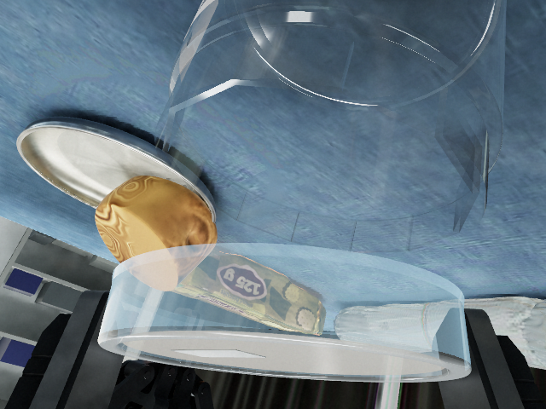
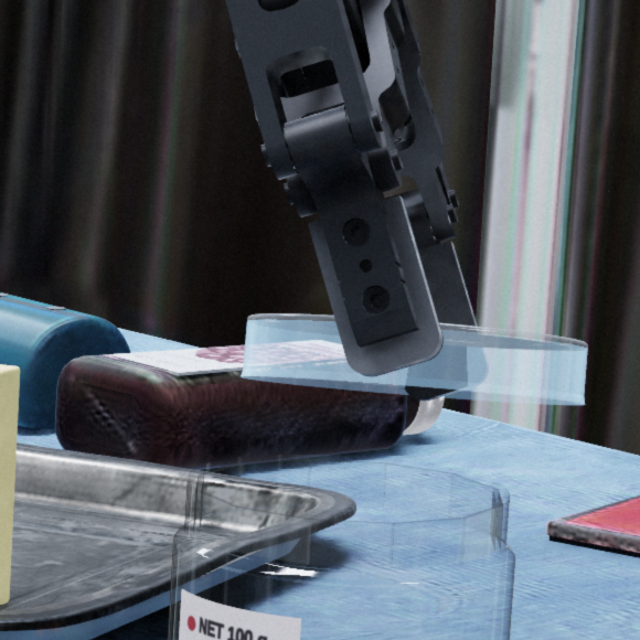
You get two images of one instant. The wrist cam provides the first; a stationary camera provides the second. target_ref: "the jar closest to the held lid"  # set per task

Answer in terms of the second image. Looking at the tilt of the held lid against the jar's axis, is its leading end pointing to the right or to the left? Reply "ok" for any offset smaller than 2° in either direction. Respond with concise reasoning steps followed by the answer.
Leading end at (413, 391)
10 mm back along its center line: (416, 350)
If it were straight, that would be at (415, 350)
The difference has a component of 0.8 px to the right
At about 4.13 px/mm, that's 0.8 / 4.13 = 0.2 mm
Its rear end leans asin(0.2 / 10) = 1° that way, so its leading end points to the left
Final answer: ok
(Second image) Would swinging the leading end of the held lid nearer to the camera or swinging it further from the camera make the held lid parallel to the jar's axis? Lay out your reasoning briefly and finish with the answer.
Leading end at (413, 391)
10 mm back along its center line: (416, 350)
If it were straight, that would be at (415, 350)
The difference has a component of 1.1 px further from the camera
At about 0.6 px/mm, that's 1.1 / 0.6 = 1.8 mm
Its rear end leans asin(1.8 / 10) = 10° that way, so its leading end points nearer to the camera
Final answer: Further
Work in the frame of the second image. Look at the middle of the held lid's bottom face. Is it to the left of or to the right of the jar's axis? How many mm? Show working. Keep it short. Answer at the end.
Leading end at (413, 391), jar at (350, 489)
Gap along the axis ≈ 25.3 mm
Pushed straight on, it lands at (406, 493)
Its miss has a component of 56.8 px to the right
Scale that way ≈ 4.11 px/mm
Offset = 56.8 / 4.11 = 13.8 mm
Final answer: 13.8 mm right
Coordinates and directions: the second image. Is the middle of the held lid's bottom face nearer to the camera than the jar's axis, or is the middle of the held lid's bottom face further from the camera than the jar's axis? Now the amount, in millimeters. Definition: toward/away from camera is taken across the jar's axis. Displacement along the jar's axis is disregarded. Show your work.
The second image: leading end at (413, 391), jar at (350, 489)
The first image: leading end at (284, 302), jar at (307, 191)
Let g be the gap along the axis, d the offset away from the second image's camera, and s the offset to the right in the second image
s ≈ 13.8 mm
In the second image it looks 24.5 mm out along the axis: 0.98 g + 0.19 d = 24.5
In the first image it looks 1.5 mm across the axis (right is positive): 0.98 d + 0.2 s = 1.5
Solving: g = 25.2 mm, d = -1.3 mm
Final answer: 1.3 mm nearer
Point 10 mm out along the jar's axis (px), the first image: (298, 227)
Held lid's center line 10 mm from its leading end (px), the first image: (281, 343)
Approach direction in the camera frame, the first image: [0.26, -0.87, 0.42]
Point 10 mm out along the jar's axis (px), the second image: (352, 448)
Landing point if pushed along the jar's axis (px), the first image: (306, 215)
